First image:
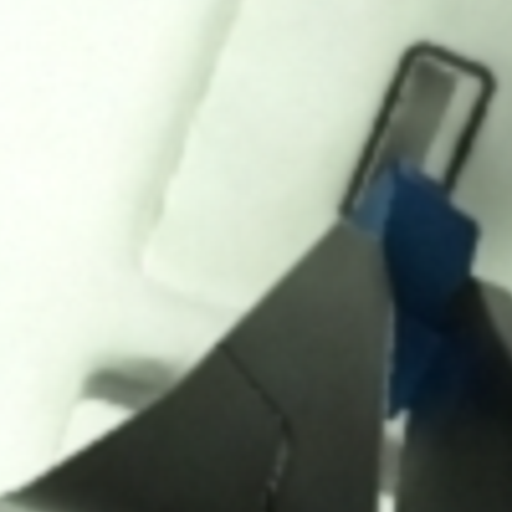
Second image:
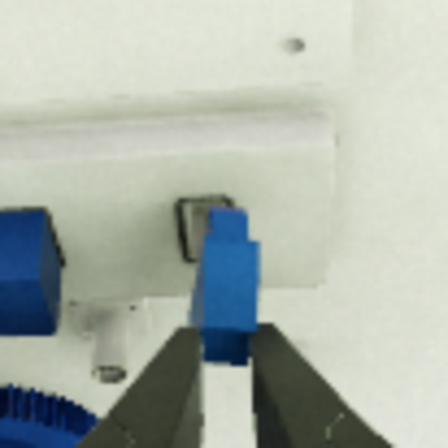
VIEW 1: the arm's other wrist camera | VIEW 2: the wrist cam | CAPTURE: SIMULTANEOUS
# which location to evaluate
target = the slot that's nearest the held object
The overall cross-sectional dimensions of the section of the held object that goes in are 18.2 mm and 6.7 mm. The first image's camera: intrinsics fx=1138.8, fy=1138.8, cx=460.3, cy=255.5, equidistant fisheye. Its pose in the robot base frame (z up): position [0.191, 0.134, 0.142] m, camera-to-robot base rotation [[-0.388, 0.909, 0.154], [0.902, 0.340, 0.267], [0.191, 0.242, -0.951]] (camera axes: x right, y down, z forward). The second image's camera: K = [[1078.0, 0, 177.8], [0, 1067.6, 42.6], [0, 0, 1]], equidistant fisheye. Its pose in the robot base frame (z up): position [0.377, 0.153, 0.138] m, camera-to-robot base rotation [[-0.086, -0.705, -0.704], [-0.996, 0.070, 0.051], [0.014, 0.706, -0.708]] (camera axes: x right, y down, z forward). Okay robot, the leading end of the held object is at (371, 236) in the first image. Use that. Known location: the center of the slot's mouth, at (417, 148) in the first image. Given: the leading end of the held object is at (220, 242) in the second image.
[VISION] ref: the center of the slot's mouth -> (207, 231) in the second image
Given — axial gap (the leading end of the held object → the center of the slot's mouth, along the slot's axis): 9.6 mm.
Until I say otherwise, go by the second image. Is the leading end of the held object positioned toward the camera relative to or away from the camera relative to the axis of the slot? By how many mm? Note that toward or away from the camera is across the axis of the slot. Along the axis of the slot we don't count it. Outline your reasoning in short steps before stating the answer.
The second image: leading end at (220, 242), slot at (207, 231)
The first image: leading end at (371, 236), slot at (417, 148)
Let g be the gap along the axis, d the offset away from the second image's camera, and s the offset to the right in the second image
s ≈ 2.5 mm
In the second image it looks 2.3 mm out along the axis: 0.82 g + 0.57 d = 2.3
In the first image it looks 10.0 mm across the axis (down is positive): -0.94 d + 0.35 s = 10.0
Solving: g = 9.6 mm, d = -9.7 mm
Answer: toward, 9.7 mm
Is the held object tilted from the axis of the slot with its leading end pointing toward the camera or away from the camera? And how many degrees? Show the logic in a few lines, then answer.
If it were straight, the held object would be seen about 56° from end-on
It's seen about 44° from end-on
Its rear end leans 56 - 44 = 12° toward the camera, so its leading end points away from the camera
Answer: away, 12°
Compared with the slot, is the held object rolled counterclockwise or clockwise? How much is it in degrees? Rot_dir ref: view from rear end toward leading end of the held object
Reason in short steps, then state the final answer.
Across its leading end, its midline runs from (202, 241) to (238, 244)
Matched to the slot, that would run from (202, 244) to (239, 241)
So it's rolled about 12° clockwise
Answer: clockwise, 12°
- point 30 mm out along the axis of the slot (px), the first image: (469, 200)
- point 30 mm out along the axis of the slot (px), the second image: (212, 363)
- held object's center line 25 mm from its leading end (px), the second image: (225, 343)
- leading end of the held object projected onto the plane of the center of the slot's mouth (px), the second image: (219, 201)
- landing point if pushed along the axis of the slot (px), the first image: (362, 217)
